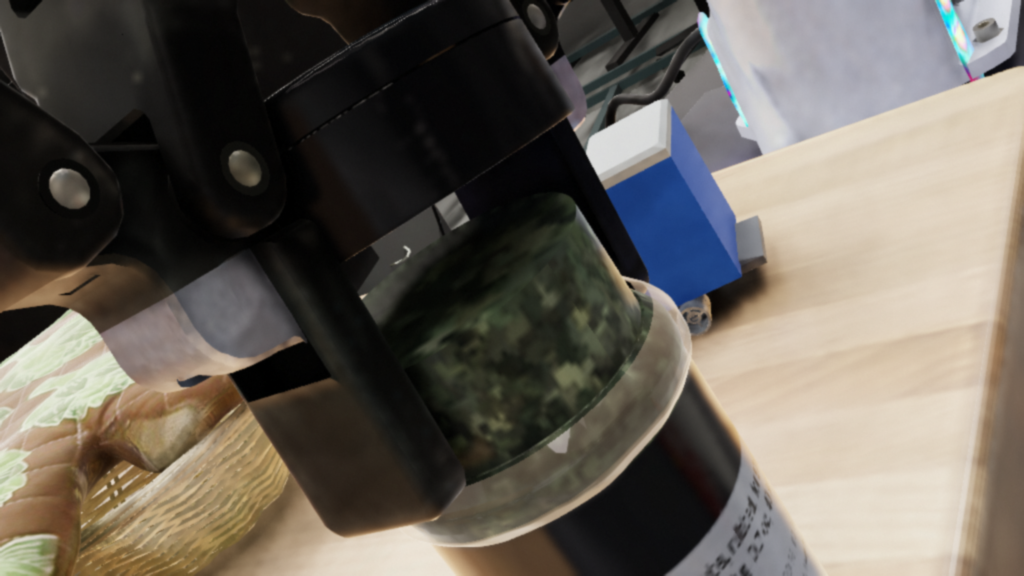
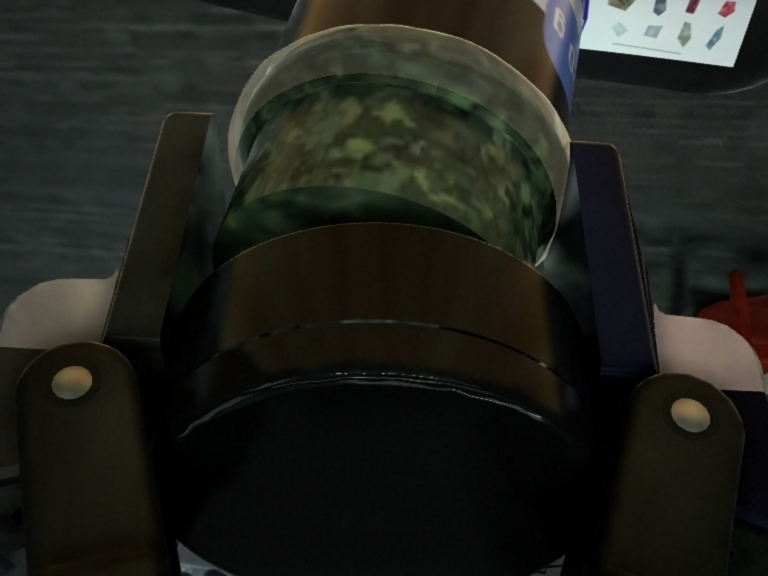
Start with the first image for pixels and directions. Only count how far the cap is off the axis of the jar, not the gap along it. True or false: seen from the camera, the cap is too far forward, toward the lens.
False

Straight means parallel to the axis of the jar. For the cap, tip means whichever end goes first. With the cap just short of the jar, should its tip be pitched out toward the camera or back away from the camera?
Back away from the camera

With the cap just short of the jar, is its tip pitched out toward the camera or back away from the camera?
Out toward the camera

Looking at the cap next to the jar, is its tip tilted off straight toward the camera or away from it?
Its tip is tilted off toward the camera.

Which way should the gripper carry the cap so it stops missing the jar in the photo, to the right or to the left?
It should carry it to the left.

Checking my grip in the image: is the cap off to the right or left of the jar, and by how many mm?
Right, 2.8 mm
